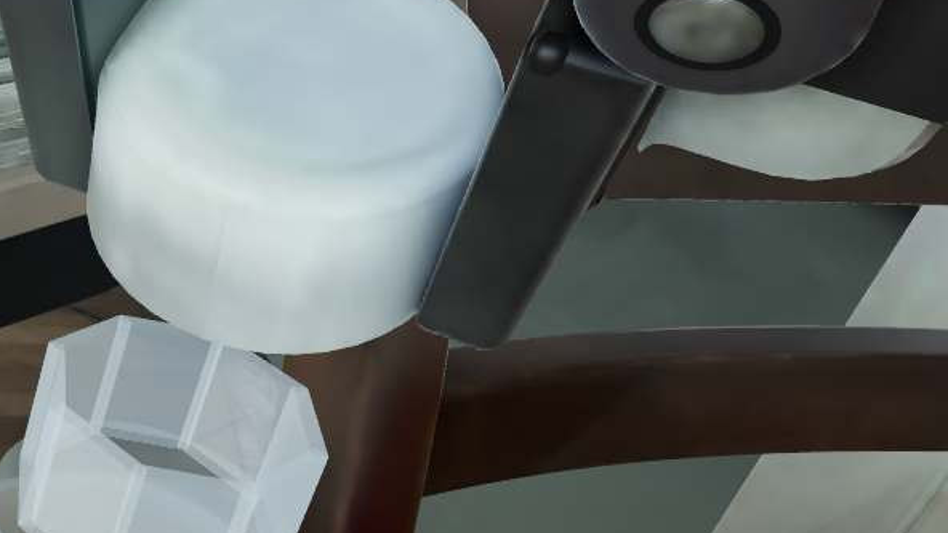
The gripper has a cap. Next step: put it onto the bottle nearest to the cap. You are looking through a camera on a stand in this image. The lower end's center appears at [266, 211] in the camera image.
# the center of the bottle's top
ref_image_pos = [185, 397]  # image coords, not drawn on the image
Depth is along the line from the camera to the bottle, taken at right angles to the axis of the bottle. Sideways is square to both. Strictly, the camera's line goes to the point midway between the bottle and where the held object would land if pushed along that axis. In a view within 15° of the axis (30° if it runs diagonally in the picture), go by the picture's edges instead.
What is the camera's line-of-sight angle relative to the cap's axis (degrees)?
42.9
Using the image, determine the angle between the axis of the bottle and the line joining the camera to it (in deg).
56.8
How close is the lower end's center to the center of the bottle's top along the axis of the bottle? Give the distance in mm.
14 mm
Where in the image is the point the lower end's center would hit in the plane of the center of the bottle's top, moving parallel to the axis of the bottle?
[219, 349]
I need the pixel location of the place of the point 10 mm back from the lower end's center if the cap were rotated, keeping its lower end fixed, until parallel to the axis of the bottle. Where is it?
[303, 102]
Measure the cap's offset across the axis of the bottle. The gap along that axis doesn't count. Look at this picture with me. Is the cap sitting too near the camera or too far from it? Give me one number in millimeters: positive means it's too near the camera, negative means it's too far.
-9 mm
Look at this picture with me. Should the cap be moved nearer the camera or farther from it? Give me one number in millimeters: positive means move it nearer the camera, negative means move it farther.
+9 mm
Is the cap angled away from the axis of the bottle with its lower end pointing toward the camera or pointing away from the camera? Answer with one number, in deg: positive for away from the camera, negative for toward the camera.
+23.0
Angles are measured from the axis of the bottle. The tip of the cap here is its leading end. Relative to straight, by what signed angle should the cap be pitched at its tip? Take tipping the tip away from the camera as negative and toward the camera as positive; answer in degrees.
+23.0°
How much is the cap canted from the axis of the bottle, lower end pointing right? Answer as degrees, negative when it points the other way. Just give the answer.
+4.3
